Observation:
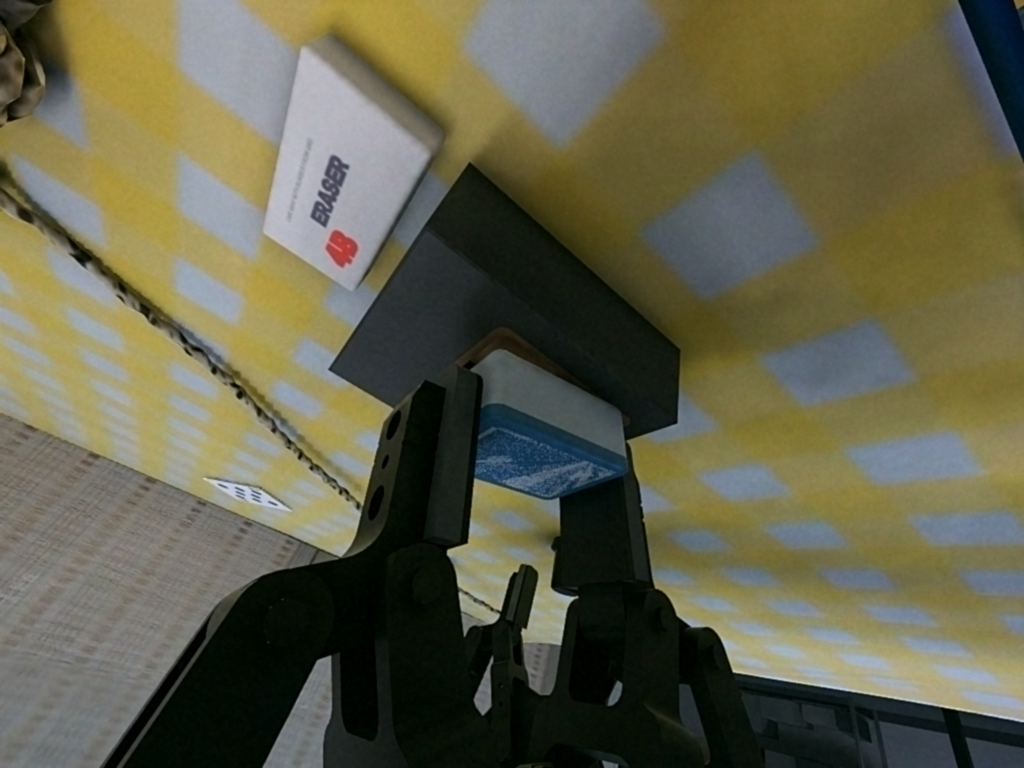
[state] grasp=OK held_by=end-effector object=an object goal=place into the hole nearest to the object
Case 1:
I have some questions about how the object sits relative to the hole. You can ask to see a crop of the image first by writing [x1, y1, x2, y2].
[430, 160, 780, 510]
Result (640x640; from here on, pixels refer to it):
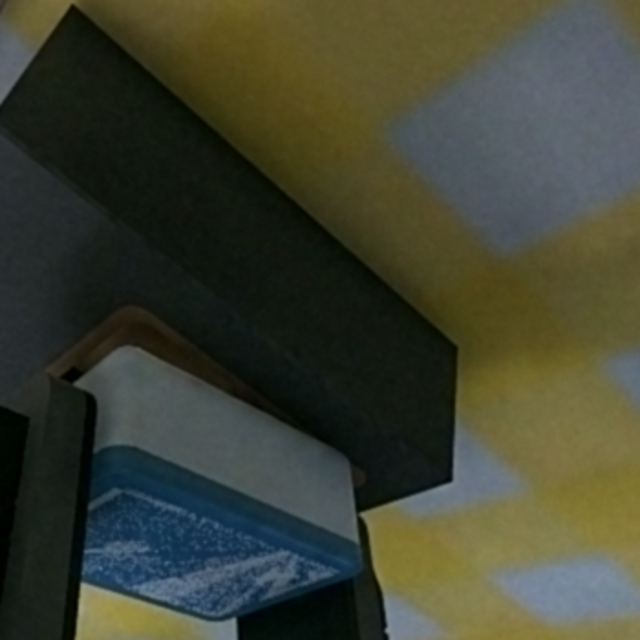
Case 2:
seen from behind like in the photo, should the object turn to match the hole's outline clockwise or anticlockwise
anticlockwise
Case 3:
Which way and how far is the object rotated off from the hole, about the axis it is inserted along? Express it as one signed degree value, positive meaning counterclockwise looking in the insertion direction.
-2°
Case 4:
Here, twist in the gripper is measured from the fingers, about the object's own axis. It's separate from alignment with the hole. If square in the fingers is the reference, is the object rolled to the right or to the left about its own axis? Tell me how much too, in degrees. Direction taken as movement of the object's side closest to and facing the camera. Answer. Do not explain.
0 degrees
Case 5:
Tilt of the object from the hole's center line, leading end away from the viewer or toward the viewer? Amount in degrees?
2 degrees toward
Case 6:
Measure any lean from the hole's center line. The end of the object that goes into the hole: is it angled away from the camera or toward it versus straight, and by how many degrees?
Toward the camera, 2°
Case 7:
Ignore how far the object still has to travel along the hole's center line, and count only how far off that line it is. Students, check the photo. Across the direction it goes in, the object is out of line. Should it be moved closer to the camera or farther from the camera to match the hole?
Farther
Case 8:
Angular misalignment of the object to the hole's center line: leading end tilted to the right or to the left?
Left
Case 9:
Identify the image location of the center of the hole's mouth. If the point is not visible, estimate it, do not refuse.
[187, 437]
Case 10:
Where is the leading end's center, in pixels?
[178, 442]
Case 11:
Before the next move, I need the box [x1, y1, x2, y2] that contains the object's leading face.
[3, 333, 352, 518]
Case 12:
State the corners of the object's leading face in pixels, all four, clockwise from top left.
[3, 433], [125, 333], [352, 451], [215, 518]
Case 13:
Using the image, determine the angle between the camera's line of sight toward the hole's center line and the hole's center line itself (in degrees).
55
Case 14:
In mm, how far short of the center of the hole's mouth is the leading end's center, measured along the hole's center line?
6 mm
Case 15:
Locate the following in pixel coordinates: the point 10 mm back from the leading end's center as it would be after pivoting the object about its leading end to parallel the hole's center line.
[160, 498]
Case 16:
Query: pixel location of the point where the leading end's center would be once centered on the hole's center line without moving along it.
[177, 468]
